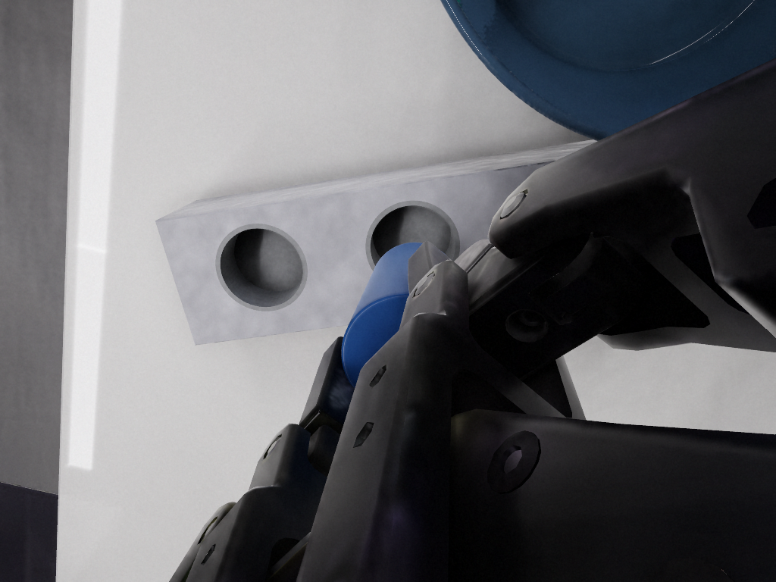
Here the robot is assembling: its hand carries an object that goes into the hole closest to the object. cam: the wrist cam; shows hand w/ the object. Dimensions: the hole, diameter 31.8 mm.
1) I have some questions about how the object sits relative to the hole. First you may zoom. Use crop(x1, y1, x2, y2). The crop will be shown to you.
crop(300, 140, 490, 330)
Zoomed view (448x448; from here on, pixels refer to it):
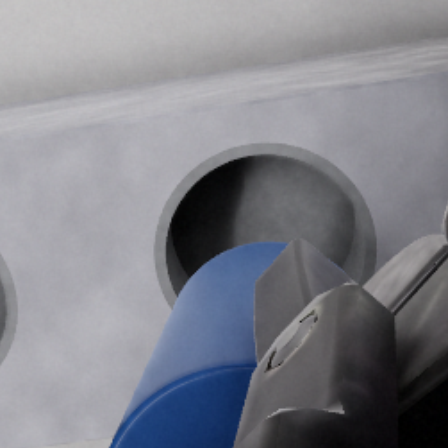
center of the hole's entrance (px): (265, 254)
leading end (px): (270, 342)
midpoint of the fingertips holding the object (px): (244, 428)
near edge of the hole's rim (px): (256, 154)
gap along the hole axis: 21.7 mm
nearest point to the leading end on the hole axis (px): (268, 296)
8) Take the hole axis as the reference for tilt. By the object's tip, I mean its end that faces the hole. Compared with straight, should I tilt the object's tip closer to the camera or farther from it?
Closer to the camera.
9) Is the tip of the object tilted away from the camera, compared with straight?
Yes
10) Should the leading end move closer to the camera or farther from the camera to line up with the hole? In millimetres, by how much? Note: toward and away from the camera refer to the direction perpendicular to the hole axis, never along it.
closer, 6.9 mm
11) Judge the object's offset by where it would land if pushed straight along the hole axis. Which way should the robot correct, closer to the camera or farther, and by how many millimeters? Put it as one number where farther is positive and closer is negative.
-6.9 mm
